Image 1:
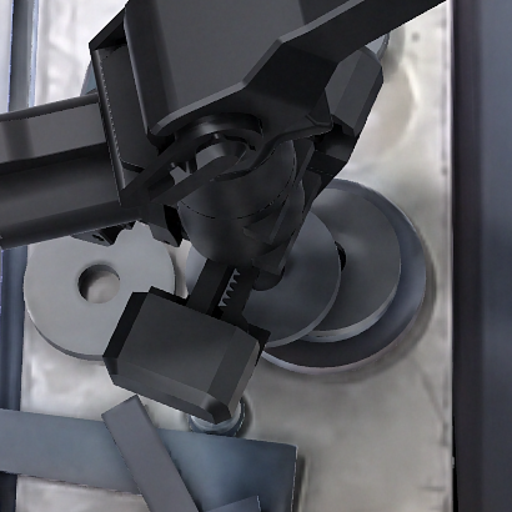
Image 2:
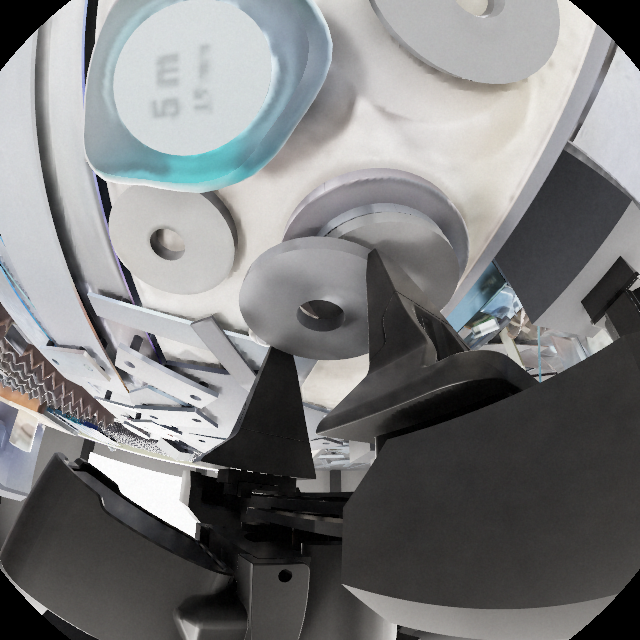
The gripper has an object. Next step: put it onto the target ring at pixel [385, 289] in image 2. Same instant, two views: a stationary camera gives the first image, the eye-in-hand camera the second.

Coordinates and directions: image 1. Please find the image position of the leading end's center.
(264, 275)

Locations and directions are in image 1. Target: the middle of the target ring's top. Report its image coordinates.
(323, 259)

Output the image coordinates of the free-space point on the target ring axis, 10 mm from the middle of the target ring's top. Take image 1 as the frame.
(322, 251)

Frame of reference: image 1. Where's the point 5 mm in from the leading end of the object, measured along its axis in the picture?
(262, 271)

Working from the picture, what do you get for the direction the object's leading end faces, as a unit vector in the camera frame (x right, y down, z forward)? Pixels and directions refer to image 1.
[0.11, 0.35, 0.93]

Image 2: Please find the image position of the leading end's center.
(322, 304)

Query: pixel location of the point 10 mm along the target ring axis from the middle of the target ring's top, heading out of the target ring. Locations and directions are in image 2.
(388, 305)

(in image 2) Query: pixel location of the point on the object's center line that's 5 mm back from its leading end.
(321, 312)

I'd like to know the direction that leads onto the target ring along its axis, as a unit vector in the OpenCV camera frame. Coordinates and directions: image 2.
[-0.01, -0.78, 0.63]

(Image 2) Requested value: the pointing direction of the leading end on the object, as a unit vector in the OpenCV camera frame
[0.08, -0.77, 0.63]

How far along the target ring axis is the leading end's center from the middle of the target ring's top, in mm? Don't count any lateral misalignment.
5.2 mm

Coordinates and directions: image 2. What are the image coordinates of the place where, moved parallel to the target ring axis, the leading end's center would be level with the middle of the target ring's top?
(321, 296)

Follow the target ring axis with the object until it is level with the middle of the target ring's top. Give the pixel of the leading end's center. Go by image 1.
(264, 279)

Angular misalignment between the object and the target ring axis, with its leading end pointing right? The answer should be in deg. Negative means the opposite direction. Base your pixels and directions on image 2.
5

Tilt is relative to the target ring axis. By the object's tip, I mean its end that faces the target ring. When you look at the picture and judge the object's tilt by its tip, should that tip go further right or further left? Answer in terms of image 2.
The tip should go further left.

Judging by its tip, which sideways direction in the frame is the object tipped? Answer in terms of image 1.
Right

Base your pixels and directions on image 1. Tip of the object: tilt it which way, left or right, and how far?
5° to the left
